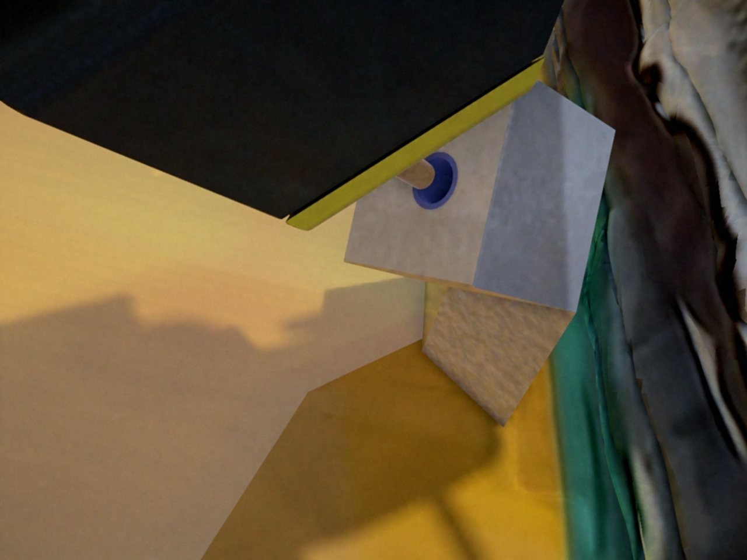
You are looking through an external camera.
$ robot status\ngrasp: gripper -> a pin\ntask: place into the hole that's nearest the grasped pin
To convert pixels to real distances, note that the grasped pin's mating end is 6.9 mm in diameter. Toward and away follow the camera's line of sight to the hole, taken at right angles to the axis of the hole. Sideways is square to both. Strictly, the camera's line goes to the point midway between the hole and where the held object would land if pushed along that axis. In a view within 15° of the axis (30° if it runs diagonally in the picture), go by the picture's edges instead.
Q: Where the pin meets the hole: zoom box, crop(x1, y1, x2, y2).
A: crop(380, 120, 480, 220)
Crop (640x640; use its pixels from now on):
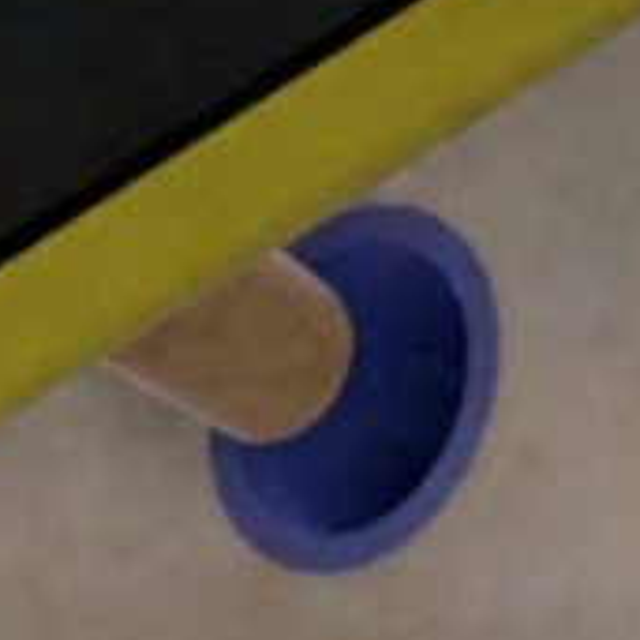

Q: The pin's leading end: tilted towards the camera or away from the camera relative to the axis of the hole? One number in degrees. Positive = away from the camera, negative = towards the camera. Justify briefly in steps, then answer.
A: If it were straight, the pin would be seen about 44° from end-on
It's seen about 33° from end-on
Its back end leans 44 - 33 = 11° towards the camera, so its leading end points away from the camera
Answer: 11

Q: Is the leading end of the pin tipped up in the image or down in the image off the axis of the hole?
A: Down

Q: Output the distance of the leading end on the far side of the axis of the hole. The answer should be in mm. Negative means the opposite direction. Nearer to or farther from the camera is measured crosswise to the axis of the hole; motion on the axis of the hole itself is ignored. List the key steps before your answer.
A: Leading end at (282, 363), hole at (349, 388)
Gap along the axis ≈ 3.4 mm
Pushed straight in, it lands at (350, 390)
Its miss has a component of 1.5 px towards the camera
Scale that way ≈ 22.57 px/mm
Offset = 1.5 / 22.57 = 0.1 mm
Answer: -0.1
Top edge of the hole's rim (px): (407, 245)
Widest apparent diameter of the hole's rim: 307 px
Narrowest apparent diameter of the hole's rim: 219 px
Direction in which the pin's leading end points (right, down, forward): [0.52, 0.17, 0.84]
